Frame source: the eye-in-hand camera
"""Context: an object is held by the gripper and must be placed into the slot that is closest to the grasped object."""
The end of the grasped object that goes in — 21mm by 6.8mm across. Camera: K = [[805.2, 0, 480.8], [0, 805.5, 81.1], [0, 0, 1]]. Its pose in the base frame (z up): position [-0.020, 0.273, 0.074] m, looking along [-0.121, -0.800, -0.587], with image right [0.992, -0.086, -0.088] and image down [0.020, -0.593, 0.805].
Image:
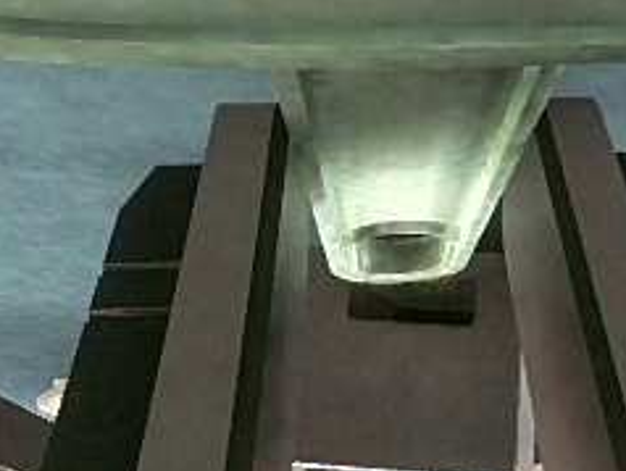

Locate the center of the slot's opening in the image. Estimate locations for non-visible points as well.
(411, 298)
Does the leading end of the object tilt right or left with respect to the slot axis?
left
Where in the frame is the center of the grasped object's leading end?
(397, 262)
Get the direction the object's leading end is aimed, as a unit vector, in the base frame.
[-0.22, -0.96, -0.17]
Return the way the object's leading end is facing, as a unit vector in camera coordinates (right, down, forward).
[-0.12, 0.43, 0.90]
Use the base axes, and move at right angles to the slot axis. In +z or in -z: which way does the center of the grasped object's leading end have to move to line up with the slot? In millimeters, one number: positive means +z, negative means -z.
3.4
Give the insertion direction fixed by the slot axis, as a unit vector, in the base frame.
[0.00, -0.98, -0.20]
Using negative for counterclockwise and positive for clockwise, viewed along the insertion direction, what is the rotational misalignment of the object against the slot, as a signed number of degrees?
-8°
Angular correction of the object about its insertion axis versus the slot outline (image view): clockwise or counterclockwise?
clockwise
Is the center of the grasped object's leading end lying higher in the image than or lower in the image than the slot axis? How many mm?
3.5 mm higher
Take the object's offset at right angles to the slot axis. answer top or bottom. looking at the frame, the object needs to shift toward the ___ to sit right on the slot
bottom
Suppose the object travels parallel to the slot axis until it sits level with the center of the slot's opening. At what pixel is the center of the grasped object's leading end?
(411, 278)
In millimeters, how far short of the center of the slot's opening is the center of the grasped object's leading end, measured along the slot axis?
Unclear when looking along the axis: about 10 to 25 mm. A look from the side would settle it.
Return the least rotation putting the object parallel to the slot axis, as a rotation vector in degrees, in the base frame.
[1, -3, 12]
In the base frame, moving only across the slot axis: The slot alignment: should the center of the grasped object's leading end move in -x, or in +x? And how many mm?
0.4 mm +x
